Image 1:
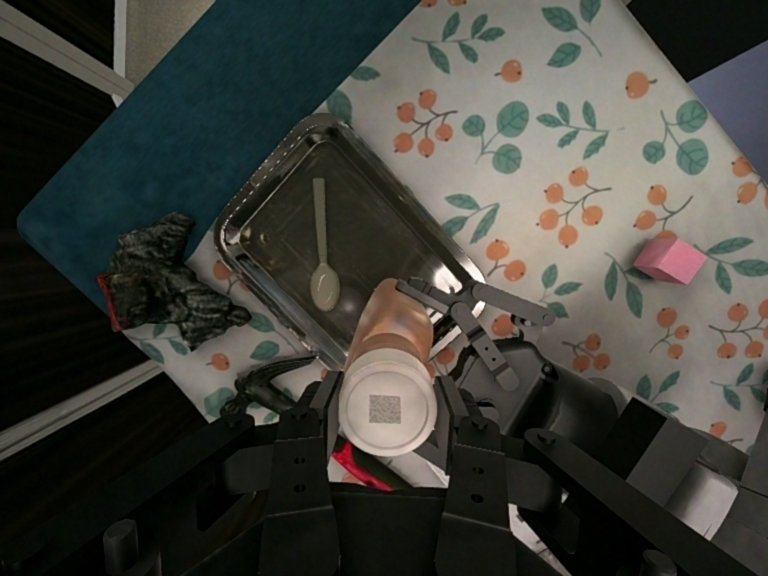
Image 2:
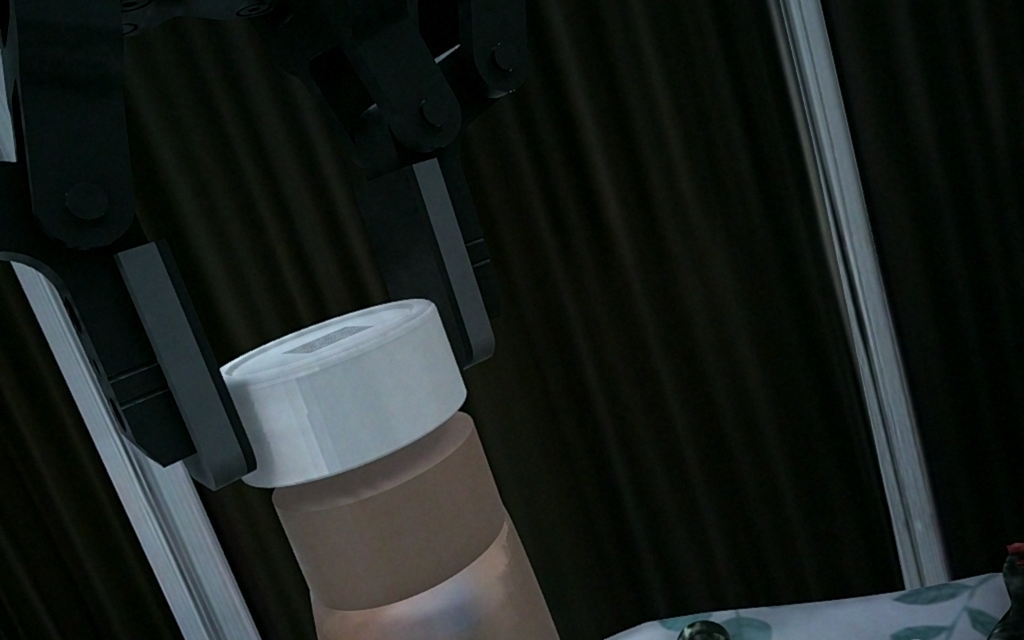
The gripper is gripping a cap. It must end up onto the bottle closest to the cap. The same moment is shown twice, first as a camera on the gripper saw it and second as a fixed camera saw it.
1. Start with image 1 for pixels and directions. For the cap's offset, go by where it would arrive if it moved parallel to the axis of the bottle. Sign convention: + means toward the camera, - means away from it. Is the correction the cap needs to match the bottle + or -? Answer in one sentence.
The correction is +.
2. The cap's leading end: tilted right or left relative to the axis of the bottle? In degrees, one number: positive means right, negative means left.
+0.7
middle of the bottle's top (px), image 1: [387, 381]
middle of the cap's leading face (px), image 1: [387, 392]
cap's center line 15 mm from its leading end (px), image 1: [387, 407]
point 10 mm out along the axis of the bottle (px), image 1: [387, 390]
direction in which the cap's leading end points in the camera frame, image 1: [0.02, -0.13, 0.99]
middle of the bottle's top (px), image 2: [374, 455]
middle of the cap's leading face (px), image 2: [356, 430]
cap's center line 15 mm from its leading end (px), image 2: [327, 352]
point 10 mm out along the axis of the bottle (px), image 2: [354, 404]
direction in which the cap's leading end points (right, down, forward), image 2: [0.30, 0.93, 0.20]
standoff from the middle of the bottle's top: 4.6 mm
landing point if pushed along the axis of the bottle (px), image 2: [365, 453]
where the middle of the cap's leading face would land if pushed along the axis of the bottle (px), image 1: [387, 388]
